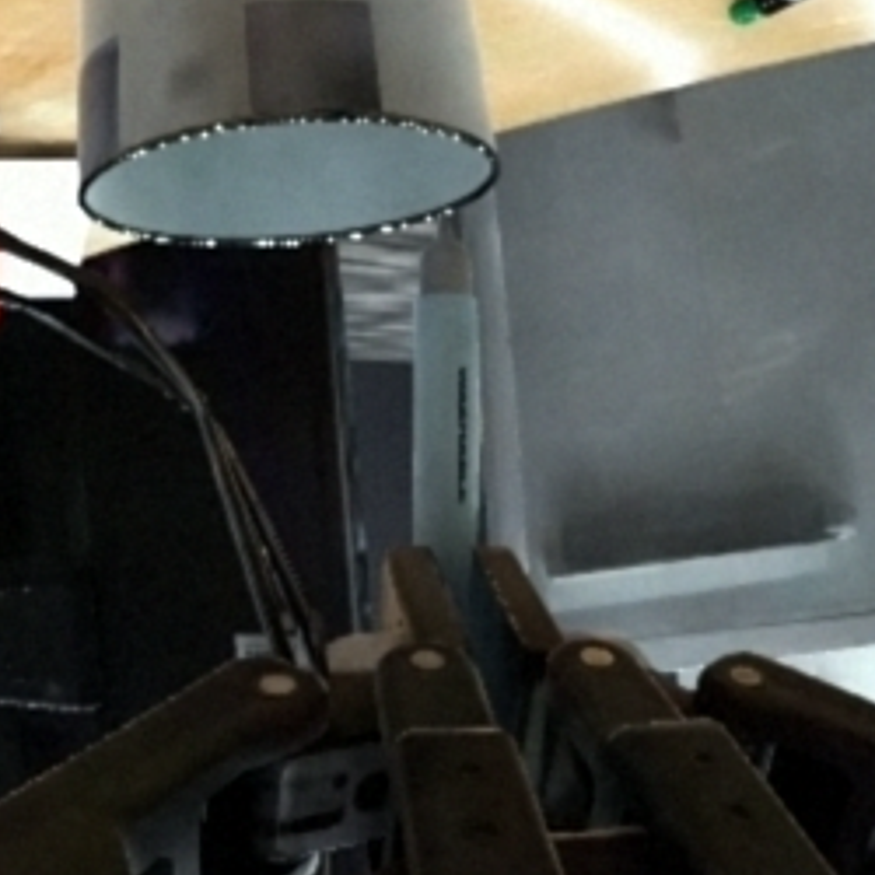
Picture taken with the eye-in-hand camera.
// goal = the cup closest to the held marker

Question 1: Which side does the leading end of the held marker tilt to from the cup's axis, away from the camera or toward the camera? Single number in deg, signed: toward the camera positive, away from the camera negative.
-3
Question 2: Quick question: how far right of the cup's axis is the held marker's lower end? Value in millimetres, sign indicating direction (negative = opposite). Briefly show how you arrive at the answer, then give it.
Leading end at (443, 216), cup at (289, 193)
Gap along the axis ≈ 6.7 mm
Pushed straight in, it lands at (439, 178)
Its miss has a component of 151.9 px right
Scale that way ≈ 5.83 px/mm
Offset = 151.9 / 5.83 = 26.1 mm
Answer: 26.1
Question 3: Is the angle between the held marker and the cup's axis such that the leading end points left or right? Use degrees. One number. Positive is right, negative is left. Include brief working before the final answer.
Leading end at (443, 216)
50 mm back along its center line: (444, 513)
If it were straight, that would be at (468, 513)
The difference has a component of 24.8 px left
At about 6.1 px/mm, that's 24.8 / 6.1 = 4.1 mm
Its rear end leans asin(4.1 / 50) = 5° that way, so its leading end points right
Answer: 5
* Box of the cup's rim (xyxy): [87, 121, 491, 244]
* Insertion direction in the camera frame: [-0.06, -1.00, 0.06]
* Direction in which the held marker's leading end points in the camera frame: [0.02, -0.99, 0.11]
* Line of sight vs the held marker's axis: 72°
